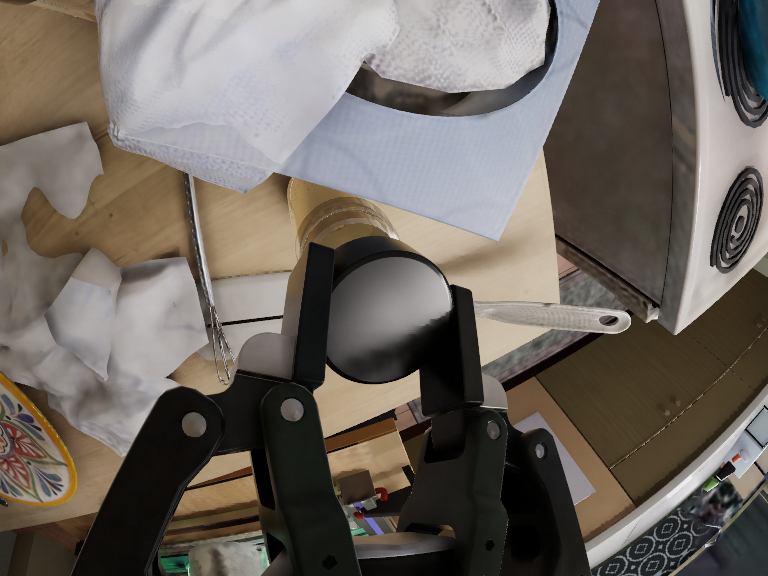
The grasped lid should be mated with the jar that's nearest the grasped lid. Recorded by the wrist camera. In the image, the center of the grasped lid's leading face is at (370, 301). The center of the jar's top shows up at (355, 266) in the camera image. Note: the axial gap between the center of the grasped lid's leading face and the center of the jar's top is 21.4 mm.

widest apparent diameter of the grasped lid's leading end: 133 px
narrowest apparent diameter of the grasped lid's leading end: 117 px
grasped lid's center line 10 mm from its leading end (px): (381, 314)
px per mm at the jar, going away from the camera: 2.5
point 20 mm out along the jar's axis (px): (368, 294)
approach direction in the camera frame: [-0.26, -0.48, 0.84]
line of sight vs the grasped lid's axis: 29.2°
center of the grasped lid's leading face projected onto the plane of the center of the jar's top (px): (356, 270)
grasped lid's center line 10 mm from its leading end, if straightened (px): (378, 319)
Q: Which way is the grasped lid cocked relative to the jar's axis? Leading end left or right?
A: left
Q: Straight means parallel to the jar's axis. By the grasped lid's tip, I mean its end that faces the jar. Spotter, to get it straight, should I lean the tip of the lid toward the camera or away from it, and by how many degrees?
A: Toward the camera, 5.7°
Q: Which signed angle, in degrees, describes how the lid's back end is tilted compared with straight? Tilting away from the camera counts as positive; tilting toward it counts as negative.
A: -5.7°
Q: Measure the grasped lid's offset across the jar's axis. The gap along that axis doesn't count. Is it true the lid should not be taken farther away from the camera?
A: Yes
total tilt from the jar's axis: 8.8°
